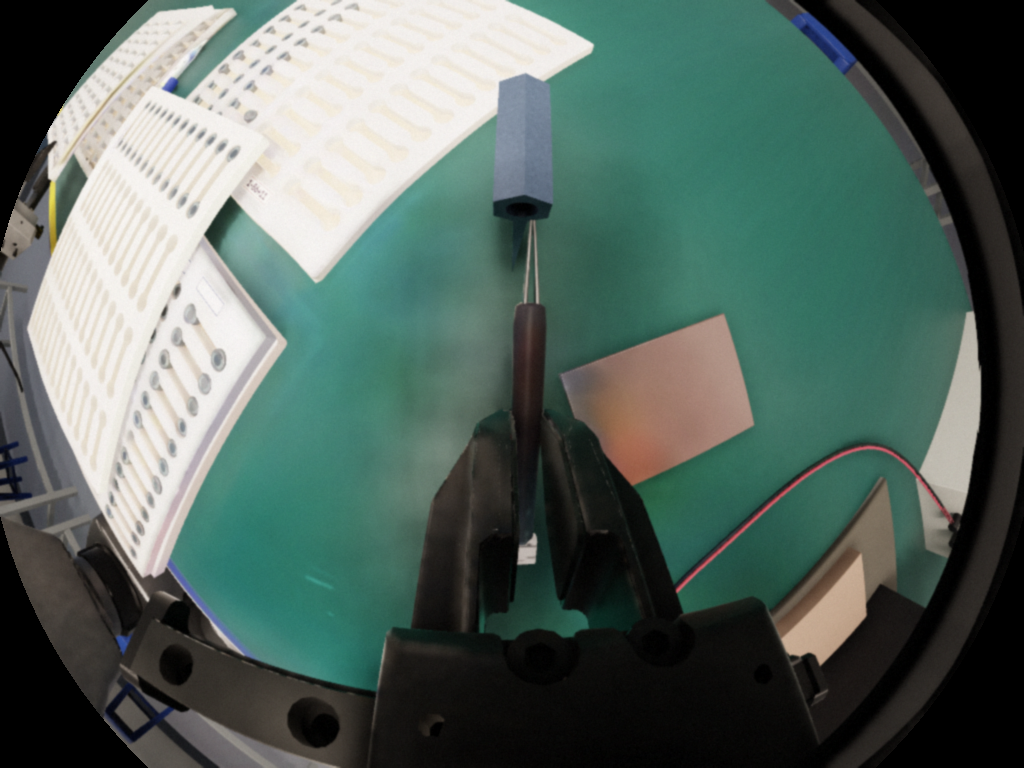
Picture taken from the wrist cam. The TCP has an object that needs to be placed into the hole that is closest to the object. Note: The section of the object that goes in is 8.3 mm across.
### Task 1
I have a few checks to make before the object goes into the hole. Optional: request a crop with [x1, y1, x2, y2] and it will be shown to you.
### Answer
[430, 140, 620, 330]
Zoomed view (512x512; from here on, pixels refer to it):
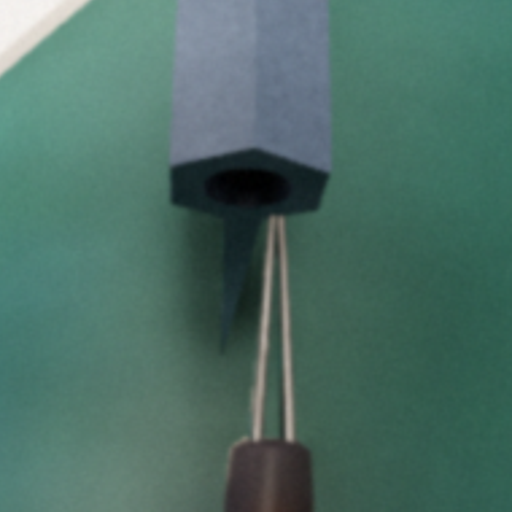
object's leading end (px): (277, 215)
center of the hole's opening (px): (247, 188)
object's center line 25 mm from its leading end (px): (270, 469)
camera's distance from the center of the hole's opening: 10.5 cm
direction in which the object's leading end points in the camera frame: [0.02, -0.96, -0.26]
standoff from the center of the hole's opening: 5.5 mm
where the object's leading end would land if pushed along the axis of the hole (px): (277, 165)
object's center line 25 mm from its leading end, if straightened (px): (274, 466)
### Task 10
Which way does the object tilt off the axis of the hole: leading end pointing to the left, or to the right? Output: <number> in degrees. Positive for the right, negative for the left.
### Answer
1
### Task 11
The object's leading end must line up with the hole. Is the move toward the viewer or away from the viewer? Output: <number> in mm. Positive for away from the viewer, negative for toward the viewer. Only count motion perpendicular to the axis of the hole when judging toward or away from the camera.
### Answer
5.3
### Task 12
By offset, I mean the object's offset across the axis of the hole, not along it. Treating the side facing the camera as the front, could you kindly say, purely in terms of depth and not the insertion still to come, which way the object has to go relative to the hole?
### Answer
Toward the back
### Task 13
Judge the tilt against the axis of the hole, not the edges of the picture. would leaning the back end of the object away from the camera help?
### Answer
no
